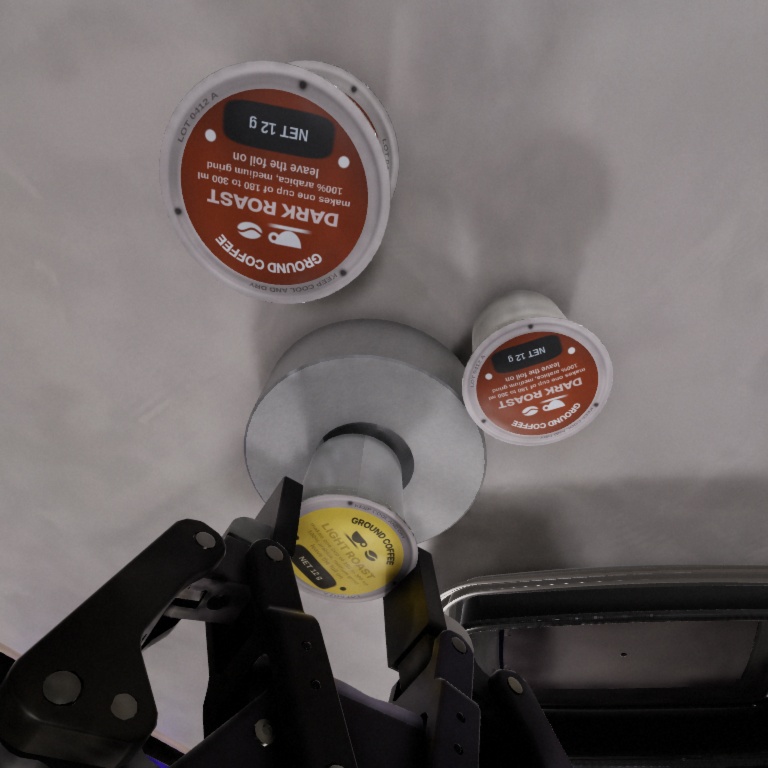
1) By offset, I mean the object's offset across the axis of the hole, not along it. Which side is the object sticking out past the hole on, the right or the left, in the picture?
left

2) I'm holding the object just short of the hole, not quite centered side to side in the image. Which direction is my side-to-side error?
Leftward.

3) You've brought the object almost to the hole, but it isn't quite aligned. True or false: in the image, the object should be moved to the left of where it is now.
False

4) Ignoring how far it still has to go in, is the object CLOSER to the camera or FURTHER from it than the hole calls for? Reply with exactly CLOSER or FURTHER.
FURTHER
